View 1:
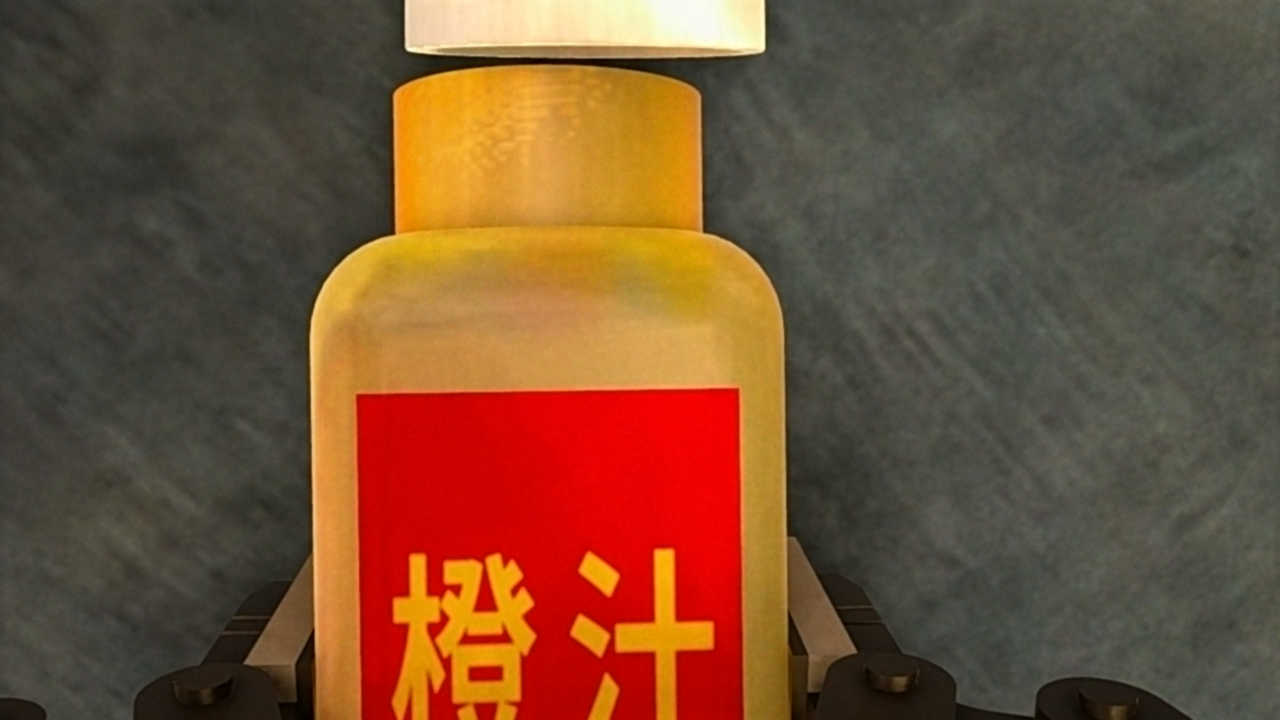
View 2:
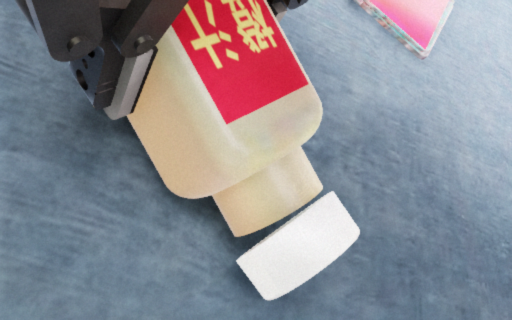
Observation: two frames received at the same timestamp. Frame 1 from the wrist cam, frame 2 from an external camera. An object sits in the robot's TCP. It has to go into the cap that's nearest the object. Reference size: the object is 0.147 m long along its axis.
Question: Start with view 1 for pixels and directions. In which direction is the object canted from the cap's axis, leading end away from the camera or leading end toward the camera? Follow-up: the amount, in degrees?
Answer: Away, 12°

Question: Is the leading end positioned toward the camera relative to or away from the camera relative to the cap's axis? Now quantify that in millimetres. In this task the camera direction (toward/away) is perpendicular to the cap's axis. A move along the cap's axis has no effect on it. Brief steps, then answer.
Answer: View 1: leading end at (548,100), cap at (586,51)
View 2: leading end at (278,210), cap at (284,225)
Let g be the gap along the axis, d the offset away from view 1's camera, and s the offset to the right in view 1
s ≈ -4.3 mm
In view 1 it looks 5.5 mm out along the axis: 1.0 g + 0.04 d = 5.5
In view 2 it looks 1.3 mm across the axis (right is positive): -0.57 d - 0.82 s = 1.3
Solving: g = 5.3 mm, d = 3.9 mm
Final answer: Away, 3.9 mm

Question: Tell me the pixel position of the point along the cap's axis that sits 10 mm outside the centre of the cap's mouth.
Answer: (587,143)

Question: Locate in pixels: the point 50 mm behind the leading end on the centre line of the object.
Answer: (555,534)

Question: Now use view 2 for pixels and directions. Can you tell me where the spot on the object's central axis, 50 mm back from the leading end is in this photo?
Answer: (207,83)

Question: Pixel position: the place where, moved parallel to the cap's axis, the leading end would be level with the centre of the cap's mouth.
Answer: (287,222)

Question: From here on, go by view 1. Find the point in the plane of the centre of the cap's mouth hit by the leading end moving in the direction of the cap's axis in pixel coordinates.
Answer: (547,53)

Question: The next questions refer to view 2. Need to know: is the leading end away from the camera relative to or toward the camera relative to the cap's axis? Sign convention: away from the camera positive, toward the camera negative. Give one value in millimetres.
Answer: +5.7

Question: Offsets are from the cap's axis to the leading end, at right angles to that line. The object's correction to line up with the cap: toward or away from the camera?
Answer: Toward
